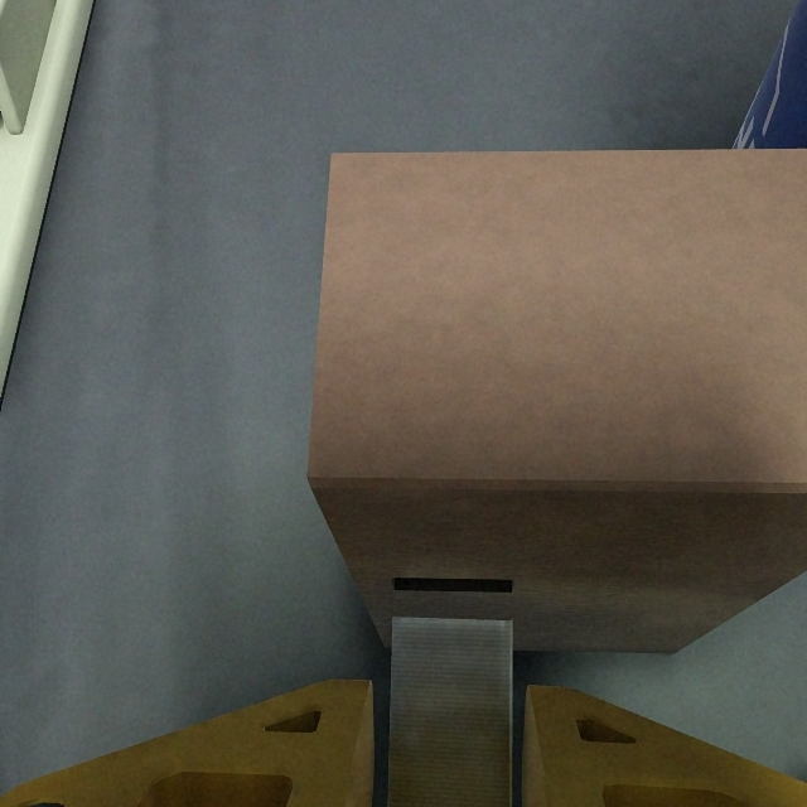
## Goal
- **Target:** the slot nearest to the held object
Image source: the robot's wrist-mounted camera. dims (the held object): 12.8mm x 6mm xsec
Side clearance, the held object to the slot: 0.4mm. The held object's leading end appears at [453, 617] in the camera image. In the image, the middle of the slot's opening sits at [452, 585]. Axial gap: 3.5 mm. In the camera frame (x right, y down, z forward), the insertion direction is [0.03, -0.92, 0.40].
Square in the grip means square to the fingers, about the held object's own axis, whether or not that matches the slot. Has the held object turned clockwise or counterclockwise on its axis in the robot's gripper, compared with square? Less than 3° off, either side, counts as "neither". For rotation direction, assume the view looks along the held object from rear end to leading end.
Counterclockwise
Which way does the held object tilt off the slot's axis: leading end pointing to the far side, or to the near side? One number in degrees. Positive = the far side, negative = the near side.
-12
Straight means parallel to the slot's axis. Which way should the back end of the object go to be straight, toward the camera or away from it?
Toward the camera, by 12°.
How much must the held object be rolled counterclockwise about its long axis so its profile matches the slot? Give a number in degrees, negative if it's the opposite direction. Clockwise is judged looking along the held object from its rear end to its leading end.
-7
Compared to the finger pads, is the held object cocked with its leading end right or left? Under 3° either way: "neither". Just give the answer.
neither
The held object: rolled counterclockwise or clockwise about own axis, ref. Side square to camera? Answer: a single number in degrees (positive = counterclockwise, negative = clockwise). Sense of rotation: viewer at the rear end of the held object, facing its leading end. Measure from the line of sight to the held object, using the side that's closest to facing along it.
7
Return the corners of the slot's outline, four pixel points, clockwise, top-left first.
[390, 577], [515, 579], [512, 592], [394, 590]
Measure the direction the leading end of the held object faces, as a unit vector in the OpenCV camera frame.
[0.03, -0.98, 0.20]
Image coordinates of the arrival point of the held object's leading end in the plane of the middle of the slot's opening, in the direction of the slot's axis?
[453, 586]
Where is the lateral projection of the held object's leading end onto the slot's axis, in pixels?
[452, 617]
